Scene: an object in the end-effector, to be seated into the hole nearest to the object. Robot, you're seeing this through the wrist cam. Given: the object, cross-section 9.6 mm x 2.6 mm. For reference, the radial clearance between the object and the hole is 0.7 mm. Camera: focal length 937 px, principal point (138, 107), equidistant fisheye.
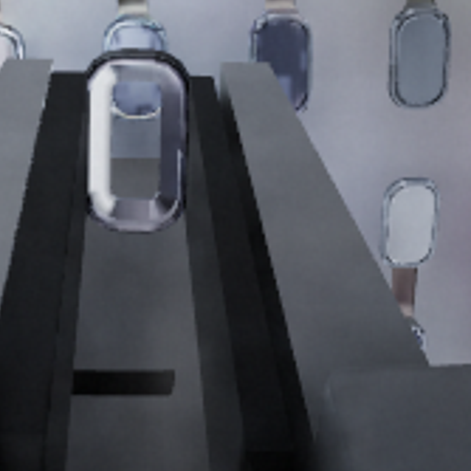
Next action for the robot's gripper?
Tilt the object's tail end 9.2 degrees toward the viewer, pivoting on its leading end. Move the object 1.6 mm to the left. Then slide it straight in.
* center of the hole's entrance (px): (117, 383)
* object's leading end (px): (133, 232)
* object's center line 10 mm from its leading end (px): (136, 118)
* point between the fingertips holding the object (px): (135, 136)
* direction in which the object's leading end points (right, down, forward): [-0.02, 0.98, 0.19]
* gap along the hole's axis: 16.4 mm
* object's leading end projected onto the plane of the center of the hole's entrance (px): (133, 383)
